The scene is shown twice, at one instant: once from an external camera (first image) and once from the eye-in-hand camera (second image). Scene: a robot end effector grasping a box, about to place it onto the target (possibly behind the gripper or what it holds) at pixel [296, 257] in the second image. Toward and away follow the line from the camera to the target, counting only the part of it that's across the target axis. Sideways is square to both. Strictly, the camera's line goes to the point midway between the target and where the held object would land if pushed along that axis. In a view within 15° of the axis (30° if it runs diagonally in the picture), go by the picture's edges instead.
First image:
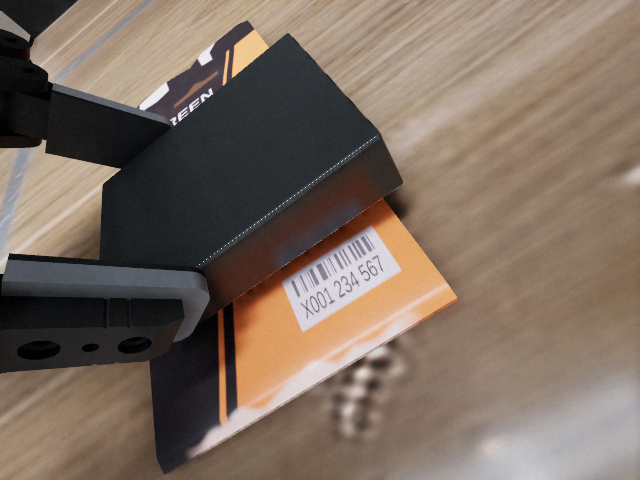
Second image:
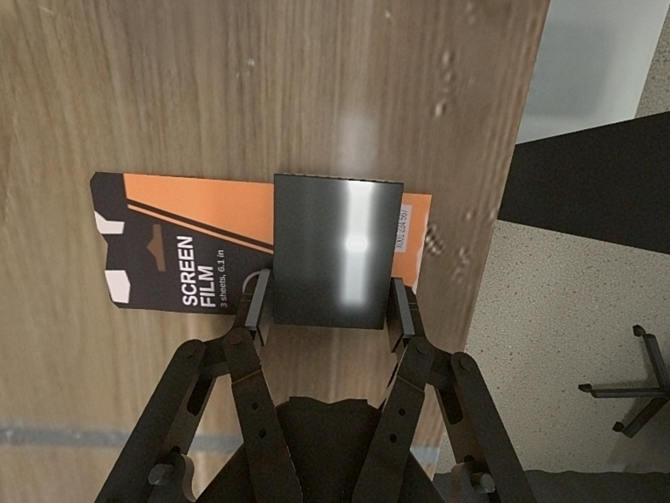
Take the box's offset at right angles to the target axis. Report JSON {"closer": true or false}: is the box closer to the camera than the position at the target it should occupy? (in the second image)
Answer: {"closer": true}
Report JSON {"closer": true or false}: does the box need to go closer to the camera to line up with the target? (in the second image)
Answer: {"closer": false}
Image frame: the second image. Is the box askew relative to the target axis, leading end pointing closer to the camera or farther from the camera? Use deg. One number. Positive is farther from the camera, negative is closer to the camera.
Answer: -1
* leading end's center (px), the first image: (243, 200)
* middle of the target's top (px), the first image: (223, 182)
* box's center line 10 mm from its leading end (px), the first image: (223, 183)
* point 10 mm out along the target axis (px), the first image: (206, 167)
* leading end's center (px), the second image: (333, 250)
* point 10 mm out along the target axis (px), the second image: (294, 261)
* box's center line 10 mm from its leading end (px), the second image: (333, 254)
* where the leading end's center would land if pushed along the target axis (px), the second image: (333, 247)
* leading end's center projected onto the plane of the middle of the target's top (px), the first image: (255, 210)
